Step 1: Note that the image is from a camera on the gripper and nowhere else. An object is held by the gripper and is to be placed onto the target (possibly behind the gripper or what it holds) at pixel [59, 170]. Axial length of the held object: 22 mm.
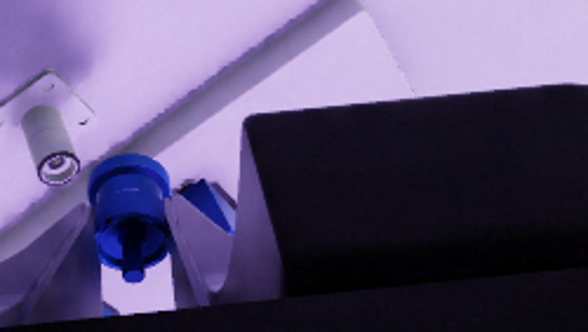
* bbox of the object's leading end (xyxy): [87, 151, 170, 213]
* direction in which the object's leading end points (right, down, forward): [-0.07, -0.60, 0.80]
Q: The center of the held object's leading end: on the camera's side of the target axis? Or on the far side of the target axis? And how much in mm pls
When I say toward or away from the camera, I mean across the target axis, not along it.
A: camera's side, 3.4 mm
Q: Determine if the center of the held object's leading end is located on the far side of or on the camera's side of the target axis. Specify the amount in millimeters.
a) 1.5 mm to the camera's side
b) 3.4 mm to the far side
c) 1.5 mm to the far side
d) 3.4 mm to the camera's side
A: d
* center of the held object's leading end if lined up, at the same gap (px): [77, 219]
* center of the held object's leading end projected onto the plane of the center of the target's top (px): [107, 136]
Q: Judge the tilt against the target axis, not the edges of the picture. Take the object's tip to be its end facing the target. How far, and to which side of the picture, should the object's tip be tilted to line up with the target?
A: 14° to the left
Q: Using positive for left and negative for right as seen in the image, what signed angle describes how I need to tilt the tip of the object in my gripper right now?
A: 14°
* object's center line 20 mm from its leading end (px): [132, 266]
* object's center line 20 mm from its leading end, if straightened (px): [164, 265]
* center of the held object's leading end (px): [128, 183]
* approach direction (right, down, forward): [-0.33, -0.61, 0.72]
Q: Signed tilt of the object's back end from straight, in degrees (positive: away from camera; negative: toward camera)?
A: -6°
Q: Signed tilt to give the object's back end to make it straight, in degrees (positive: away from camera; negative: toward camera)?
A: +6°
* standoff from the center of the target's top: 13.4 mm
